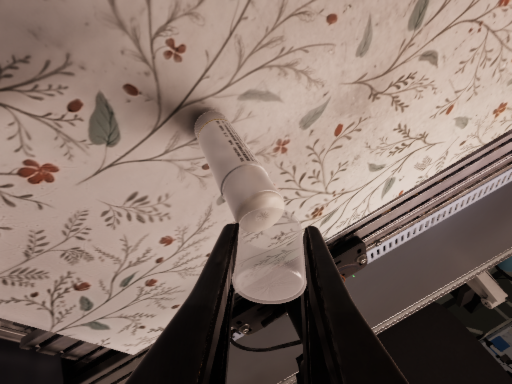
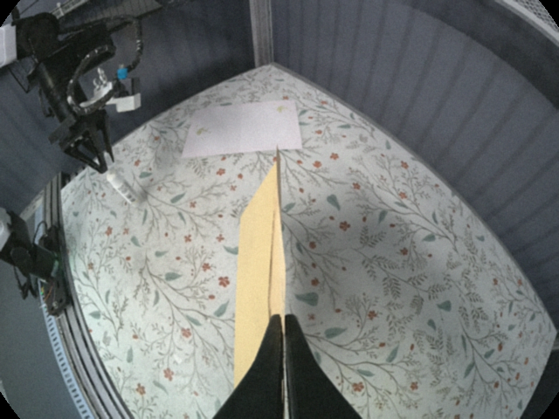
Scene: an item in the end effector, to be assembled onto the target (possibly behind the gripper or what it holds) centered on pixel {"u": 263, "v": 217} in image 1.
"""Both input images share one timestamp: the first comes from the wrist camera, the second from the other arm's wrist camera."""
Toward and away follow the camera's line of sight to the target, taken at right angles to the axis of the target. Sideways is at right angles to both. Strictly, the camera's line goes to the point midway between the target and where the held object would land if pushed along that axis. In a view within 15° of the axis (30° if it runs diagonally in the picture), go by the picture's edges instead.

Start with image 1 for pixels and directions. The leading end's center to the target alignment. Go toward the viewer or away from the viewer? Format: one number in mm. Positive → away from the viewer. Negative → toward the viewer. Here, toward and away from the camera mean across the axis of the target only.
-0.1
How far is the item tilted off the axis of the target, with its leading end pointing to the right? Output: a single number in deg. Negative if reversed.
22
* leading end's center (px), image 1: [269, 230]
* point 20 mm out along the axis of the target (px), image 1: [283, 252]
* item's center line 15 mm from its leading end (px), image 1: [269, 260]
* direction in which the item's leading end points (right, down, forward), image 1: [0.05, -0.64, 0.77]
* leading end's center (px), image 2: [108, 170]
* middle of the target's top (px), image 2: [110, 173]
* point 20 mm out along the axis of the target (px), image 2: [104, 165]
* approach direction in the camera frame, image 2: [0.03, 0.47, 0.88]
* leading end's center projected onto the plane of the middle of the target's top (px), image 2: [110, 173]
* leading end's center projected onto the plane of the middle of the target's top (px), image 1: [262, 217]
